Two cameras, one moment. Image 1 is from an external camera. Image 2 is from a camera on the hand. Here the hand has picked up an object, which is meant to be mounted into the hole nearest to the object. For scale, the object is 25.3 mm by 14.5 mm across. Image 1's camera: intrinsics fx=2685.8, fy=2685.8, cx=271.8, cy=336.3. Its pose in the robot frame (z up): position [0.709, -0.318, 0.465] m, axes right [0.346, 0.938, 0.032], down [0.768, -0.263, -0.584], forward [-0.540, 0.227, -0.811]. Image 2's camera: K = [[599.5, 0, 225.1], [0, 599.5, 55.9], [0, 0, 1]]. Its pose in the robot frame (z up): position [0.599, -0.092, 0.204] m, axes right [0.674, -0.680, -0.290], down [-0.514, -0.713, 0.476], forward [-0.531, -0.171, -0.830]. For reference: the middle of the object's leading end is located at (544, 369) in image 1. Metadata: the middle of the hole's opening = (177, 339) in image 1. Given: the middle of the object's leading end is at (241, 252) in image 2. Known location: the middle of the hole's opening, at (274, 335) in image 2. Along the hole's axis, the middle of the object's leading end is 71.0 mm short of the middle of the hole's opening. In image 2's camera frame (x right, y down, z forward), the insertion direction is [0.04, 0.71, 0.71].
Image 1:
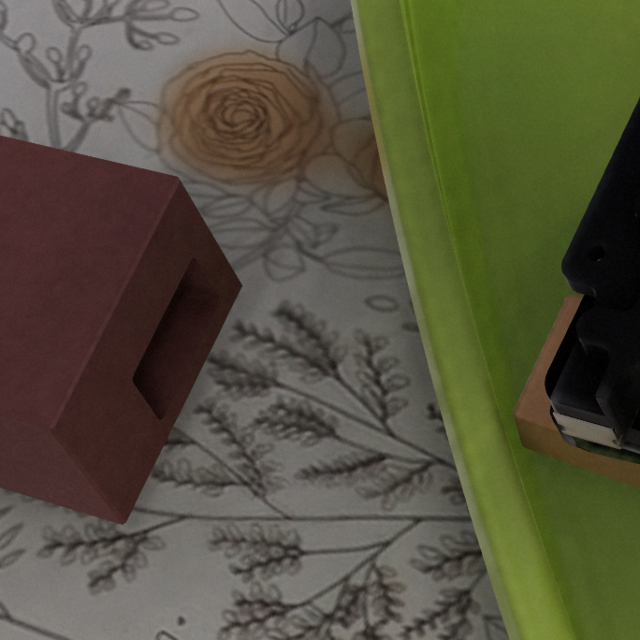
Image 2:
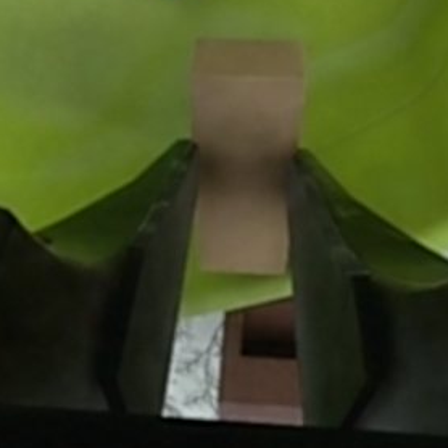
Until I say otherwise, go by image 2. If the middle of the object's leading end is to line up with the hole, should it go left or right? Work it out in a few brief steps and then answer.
Leading end at (241, 252), hole at (274, 335)
Gap along the axis ≈ 71.0 mm
Pushed straight in, it lands at (245, 340)
Its miss has a component of 29.3 px left
Scale that way ≈ 2.6 px/mm
Offset = 29.3 / 2.6 = 11.3 mm
Final answer: right
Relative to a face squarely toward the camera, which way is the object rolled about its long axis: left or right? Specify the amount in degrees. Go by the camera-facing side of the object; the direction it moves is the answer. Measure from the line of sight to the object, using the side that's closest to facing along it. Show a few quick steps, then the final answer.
Across its leading end, its midline runs from (200, 250) to (284, 254)
Square to the camera, that would run from (200, 250) to (284, 253)
So it's rolled about 0°
Final answer: 0°
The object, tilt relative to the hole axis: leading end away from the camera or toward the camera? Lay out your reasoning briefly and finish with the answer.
Leading end at (241, 252)
50 mm back along its center line: (245, 135)
If it were straight, that would be at (238, 153)
The difference has a component of 19.0 px away from the camera
At about 3.3 px/mm, that's 19.0 / 3.3 = 5.8 mm
Its rear end leans asin(5.8 / 50) = 7° that way, so its leading end points toward the camera
Final answer: toward
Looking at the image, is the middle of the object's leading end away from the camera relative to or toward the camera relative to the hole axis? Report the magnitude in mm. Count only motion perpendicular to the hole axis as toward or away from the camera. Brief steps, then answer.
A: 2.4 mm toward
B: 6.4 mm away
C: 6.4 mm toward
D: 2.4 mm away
Image 2: leading end at (241, 252), hole at (274, 335)
Image 1: leading end at (544, 369), hole at (177, 339)
Let g be the gap along the axis, d the offset away from image 2's camera, and s the offset to the right in image 2
s ≈ -11.3 mm
In image 2 it looks 21.9 mm out along the axis: 0.35 g + 0.94 d + 0.06 s = 21.9
In image 1 it looks 63.5 mm out along the axis: 0.88 g + 0.44 d - 0.18 s = 63.5
Solving: g = 71.1 mm, d = -2.4 mm
Final answer: A
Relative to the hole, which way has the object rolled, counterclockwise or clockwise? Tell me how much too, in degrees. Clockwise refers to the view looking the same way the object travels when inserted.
counterclockwise, 1°
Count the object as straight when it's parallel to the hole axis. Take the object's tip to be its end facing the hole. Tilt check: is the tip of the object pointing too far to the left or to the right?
left
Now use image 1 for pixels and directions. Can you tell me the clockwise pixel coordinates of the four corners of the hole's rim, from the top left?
(193, 255), (221, 300), (160, 422), (131, 379)
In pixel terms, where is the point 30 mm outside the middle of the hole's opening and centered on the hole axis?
(317, 376)
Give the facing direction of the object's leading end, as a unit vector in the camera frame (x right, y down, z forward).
[-0.88, -0.31, 0.36]
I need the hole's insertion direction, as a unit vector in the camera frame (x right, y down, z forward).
[-0.87, -0.22, 0.45]
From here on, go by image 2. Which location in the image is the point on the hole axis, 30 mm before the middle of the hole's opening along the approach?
(276, 303)
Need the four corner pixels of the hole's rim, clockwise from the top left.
(240, 312), (310, 316), (310, 361), (238, 355)
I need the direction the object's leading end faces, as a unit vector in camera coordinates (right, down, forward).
[0.00, 0.78, 0.62]
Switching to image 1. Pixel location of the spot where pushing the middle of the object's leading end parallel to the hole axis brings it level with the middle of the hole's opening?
(198, 282)
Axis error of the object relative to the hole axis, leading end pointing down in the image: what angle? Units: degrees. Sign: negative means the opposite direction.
-4
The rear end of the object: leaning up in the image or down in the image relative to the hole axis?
down
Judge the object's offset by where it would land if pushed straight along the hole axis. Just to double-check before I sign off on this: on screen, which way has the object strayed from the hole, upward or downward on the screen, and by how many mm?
Upward, 11.2 mm
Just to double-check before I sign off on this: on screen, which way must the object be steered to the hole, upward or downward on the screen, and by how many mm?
Downward, 11.2 mm
